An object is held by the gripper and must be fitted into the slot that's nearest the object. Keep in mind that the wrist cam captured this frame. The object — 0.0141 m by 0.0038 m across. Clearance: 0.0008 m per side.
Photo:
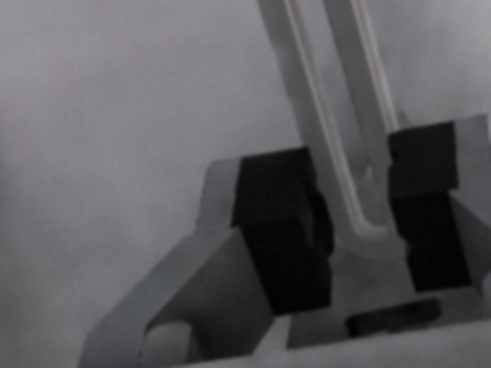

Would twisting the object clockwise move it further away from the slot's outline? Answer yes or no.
Yes
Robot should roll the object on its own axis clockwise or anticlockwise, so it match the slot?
anticlockwise
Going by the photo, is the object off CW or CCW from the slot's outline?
It's off 10° CW.
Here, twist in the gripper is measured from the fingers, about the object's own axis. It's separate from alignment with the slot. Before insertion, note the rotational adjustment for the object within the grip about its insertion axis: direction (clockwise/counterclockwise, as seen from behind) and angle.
Counterclockwise, 10°
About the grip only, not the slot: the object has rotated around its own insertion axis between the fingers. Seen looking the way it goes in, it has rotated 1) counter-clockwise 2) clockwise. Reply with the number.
2
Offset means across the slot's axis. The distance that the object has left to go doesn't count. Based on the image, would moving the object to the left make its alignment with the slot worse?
No
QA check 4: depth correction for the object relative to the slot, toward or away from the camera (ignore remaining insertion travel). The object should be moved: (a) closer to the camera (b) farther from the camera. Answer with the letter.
a
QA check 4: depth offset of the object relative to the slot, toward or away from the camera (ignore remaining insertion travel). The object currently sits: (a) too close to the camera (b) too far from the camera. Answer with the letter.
b
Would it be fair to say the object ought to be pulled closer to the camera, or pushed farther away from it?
pulled
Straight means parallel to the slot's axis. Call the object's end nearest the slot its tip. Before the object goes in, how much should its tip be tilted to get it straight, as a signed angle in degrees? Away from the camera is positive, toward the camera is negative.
-5°
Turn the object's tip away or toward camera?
toward
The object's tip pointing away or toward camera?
away
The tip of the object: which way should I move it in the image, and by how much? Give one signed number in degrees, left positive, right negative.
-3°
